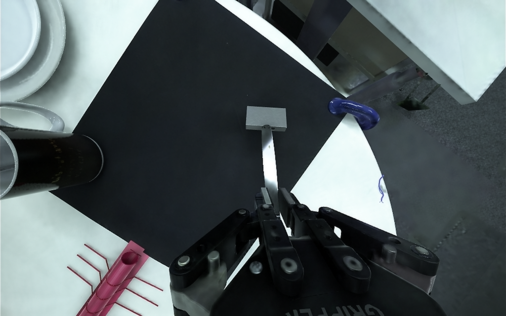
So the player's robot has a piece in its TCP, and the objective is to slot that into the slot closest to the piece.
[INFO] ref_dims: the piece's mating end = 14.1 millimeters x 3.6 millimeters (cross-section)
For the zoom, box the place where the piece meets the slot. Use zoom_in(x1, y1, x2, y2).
zoom_in(220, 80, 320, 180)
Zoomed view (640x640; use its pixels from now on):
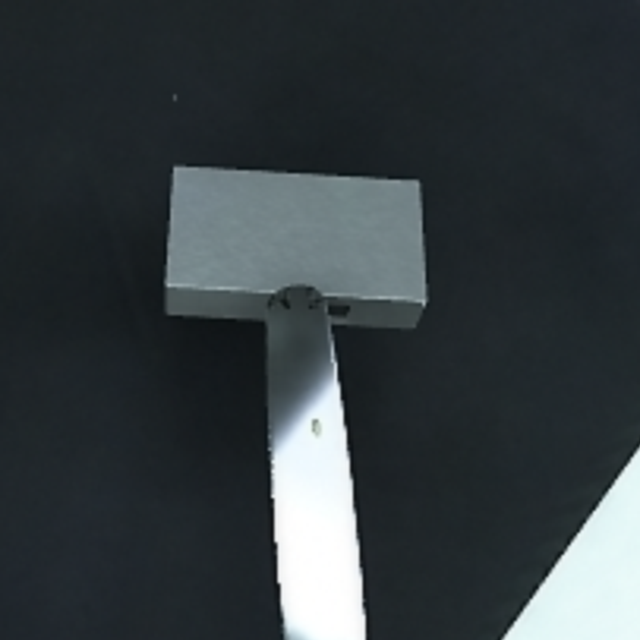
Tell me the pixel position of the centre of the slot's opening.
x=314, y=309
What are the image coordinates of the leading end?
x=294, y=290
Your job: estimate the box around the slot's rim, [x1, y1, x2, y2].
[278, 301, 350, 317]
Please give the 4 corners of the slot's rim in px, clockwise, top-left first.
x=280, y=301, x=350, y=305, x=346, y=317, x=278, y=313
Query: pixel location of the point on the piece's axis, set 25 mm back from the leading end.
x=304, y=392
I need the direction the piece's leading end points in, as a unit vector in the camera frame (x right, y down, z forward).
[-0.04, -0.90, 0.43]
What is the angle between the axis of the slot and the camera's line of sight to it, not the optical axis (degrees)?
55°
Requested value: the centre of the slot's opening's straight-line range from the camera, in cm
22.0 cm
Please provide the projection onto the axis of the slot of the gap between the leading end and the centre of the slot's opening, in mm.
2.1 mm
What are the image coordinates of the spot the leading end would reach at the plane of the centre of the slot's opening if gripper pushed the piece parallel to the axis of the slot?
x=294, y=282
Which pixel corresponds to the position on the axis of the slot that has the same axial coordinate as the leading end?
x=314, y=317
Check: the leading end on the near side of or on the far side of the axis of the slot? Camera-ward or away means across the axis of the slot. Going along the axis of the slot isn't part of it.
near side
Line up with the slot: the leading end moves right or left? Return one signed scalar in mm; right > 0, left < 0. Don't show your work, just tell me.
4.1
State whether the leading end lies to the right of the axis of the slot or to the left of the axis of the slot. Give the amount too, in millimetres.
left, 4.1 mm
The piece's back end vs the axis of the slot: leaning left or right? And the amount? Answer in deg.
right, 5°
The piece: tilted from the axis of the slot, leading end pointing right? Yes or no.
no
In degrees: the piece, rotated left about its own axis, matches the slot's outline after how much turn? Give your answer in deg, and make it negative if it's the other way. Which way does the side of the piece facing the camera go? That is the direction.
-12
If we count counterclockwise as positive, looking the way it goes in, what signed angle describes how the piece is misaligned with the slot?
12°
